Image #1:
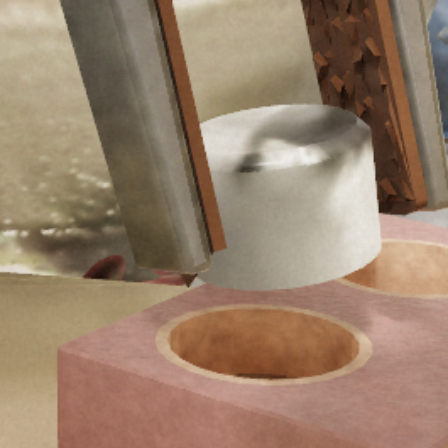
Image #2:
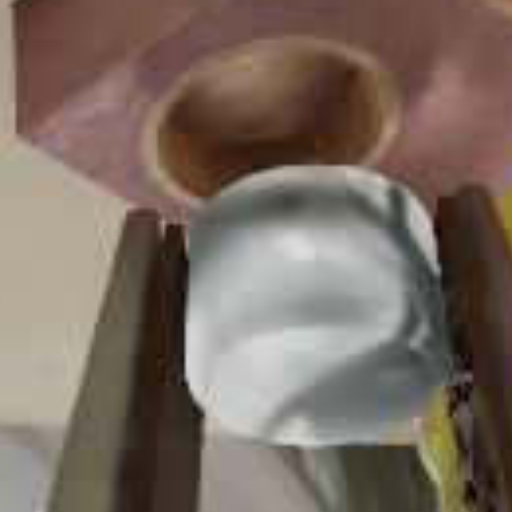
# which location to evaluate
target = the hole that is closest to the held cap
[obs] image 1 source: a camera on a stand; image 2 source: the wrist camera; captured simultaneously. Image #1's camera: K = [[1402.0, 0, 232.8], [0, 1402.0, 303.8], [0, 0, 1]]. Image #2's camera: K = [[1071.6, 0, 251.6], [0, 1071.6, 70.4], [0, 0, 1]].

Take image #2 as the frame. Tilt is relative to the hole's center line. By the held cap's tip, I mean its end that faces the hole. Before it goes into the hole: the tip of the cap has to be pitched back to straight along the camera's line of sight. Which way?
Toward the lens

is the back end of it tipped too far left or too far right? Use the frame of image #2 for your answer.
left

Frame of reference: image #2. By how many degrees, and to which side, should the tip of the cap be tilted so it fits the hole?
9.2° to the left

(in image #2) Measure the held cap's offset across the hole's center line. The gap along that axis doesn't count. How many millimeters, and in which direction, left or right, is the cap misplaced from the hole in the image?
1.2 mm, right

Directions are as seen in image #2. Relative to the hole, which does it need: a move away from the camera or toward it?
toward

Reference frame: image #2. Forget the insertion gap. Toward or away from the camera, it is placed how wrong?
Too far away from the camera
